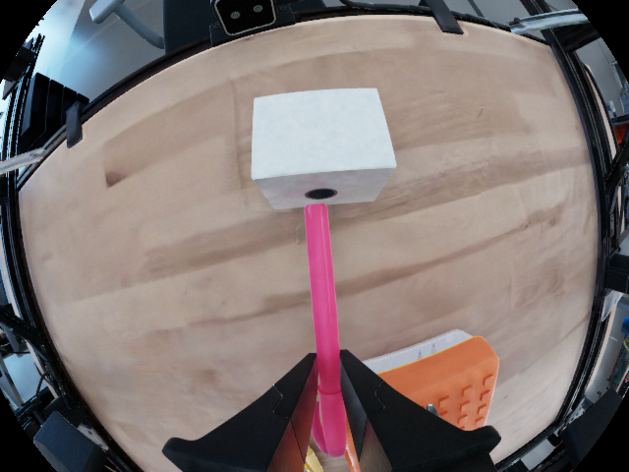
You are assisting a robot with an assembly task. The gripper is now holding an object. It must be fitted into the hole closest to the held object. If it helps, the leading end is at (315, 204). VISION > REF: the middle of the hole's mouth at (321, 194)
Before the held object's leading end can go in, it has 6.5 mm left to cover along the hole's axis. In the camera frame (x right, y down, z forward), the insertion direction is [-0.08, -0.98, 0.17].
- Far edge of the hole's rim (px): (321, 198)
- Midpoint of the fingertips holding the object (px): (328, 354)
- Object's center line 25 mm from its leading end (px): (320, 265)
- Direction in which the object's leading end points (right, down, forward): [-0.09, -1.00, -0.02]
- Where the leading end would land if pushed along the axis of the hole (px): (314, 189)
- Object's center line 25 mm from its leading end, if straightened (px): (320, 266)
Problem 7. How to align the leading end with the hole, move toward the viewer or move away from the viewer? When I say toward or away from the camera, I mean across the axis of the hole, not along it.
Away
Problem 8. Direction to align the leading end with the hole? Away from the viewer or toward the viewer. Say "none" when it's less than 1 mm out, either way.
Away
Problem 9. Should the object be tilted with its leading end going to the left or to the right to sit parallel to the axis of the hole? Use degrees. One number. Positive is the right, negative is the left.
0
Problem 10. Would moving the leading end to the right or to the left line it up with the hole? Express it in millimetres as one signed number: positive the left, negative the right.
-3
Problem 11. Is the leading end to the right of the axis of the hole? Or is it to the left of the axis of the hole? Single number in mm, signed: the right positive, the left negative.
-3
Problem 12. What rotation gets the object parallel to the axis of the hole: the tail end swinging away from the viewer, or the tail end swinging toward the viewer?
Toward
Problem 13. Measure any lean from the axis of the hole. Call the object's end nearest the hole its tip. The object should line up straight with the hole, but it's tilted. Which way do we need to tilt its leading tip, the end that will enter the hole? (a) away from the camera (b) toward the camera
a
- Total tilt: 11°
